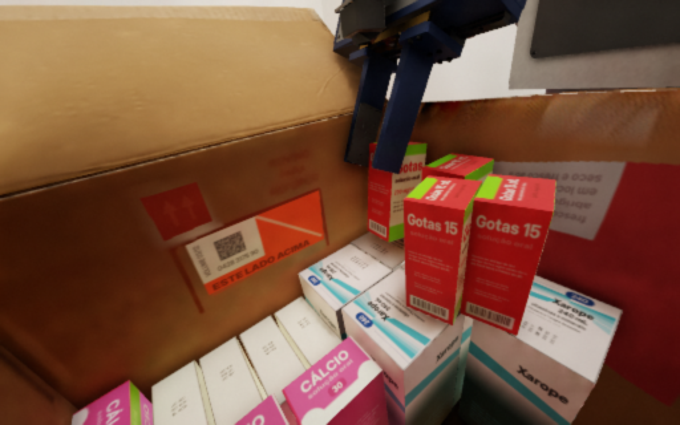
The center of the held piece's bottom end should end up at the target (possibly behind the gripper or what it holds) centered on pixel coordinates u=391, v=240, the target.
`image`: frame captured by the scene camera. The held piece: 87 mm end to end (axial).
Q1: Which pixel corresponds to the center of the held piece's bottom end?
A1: (392, 231)
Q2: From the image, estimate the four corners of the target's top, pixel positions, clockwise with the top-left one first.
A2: (349, 242), (391, 218), (436, 238), (392, 269)
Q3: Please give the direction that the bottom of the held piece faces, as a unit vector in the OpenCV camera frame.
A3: [0.01, 0.94, 0.35]
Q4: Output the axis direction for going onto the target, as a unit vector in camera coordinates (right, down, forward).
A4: [0.14, 0.87, 0.47]
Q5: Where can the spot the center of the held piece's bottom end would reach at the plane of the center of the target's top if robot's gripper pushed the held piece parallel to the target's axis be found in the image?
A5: (392, 241)
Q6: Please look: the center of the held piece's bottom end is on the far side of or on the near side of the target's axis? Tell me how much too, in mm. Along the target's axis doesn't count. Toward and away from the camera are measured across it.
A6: Can't tell exactly from this view: probably between 4.0 mm to the near side and 6.0 mm to the far side. I'd look again from closer, or from another side.
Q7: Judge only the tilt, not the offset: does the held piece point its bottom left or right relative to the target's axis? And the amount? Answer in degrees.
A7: 6° left
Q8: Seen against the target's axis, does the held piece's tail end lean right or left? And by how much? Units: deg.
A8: 6° right
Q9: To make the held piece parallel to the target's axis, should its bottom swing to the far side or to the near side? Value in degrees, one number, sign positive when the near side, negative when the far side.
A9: -9
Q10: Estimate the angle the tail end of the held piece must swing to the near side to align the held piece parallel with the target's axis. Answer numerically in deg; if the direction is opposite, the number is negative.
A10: 9
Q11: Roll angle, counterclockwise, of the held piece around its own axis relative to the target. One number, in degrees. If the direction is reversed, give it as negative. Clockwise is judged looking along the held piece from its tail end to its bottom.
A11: -5
